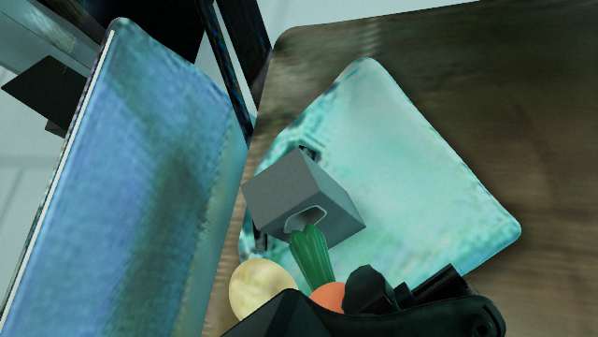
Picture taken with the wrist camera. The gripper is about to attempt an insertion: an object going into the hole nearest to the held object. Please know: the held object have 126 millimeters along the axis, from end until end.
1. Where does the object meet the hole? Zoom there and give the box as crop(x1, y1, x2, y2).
crop(220, 160, 390, 330)
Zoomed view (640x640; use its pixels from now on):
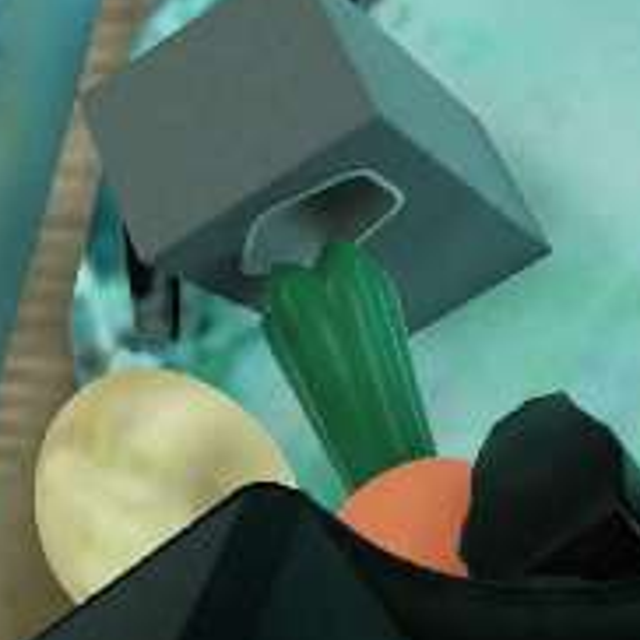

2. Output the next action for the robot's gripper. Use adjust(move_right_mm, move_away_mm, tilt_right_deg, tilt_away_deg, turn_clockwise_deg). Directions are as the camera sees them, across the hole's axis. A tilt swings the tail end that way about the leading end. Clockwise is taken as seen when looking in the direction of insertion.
adjust(3.4, 0.3, 0, 10, 0)

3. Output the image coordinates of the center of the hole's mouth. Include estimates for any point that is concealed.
[320, 225]

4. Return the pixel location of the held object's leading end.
[312, 272]

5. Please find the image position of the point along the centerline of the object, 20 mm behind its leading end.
[369, 403]

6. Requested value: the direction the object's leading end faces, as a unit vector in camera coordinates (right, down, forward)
[-0.33, -0.67, 0.67]

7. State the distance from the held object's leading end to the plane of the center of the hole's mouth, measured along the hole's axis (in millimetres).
5.6

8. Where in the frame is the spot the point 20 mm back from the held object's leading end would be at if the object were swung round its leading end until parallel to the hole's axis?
[376, 413]

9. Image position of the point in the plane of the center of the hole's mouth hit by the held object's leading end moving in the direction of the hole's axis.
[296, 235]
